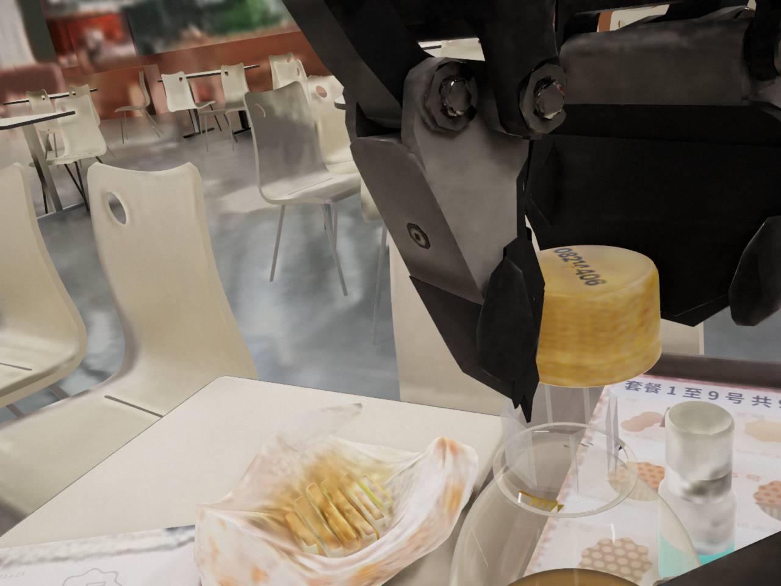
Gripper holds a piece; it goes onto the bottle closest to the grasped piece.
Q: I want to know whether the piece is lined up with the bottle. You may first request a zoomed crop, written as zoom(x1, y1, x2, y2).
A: zoom(440, 150, 760, 470)
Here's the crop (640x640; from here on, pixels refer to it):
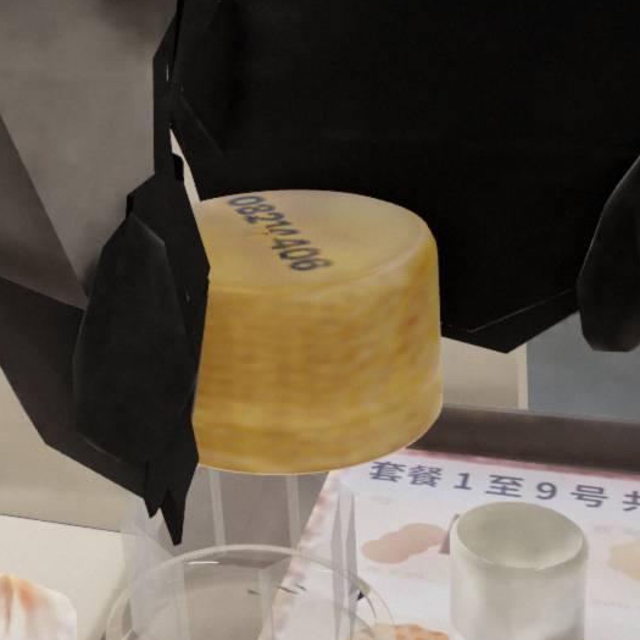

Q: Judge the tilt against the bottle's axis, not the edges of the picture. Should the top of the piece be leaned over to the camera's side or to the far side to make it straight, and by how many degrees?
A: To the camera's side, 2.9 degrees.

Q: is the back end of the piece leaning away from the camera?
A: yes

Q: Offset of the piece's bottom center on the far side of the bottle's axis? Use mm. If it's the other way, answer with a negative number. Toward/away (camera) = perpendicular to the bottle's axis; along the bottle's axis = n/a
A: -2

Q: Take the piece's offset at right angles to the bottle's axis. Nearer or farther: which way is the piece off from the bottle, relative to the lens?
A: Nearer

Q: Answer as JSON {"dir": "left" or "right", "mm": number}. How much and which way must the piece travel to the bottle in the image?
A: {"dir": "left", "mm": 5}

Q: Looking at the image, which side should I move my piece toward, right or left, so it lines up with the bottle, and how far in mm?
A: Left, 5 mm
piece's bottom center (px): (280, 401)
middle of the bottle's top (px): (237, 508)
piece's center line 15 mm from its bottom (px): (271, 256)
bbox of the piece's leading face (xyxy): [127, 339, 442, 477]
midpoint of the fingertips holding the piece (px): (265, 400)
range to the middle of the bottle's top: 14.4 cm
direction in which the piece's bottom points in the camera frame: [0.15, 0.93, 0.35]
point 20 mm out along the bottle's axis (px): (224, 334)
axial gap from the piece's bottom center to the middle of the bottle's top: 14 mm
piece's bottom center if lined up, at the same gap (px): (228, 391)
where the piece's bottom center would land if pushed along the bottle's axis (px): (286, 520)
